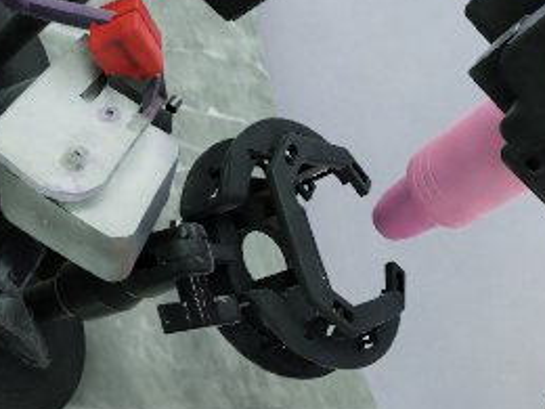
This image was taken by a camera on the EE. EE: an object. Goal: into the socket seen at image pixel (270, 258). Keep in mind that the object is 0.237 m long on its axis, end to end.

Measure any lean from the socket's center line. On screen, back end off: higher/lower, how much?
Higher, 6°

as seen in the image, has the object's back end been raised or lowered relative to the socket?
it's been raised.

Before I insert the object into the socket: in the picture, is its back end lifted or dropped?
Lifted

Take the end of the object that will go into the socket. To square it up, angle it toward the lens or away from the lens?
Toward the lens

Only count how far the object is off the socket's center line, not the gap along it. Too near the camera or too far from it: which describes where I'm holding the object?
Too far from it.

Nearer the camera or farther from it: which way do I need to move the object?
Nearer the camera.

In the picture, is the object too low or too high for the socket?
It's too low in the picture.

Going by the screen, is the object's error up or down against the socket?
The error is down on the screen.

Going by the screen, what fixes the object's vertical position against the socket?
Bring it higher
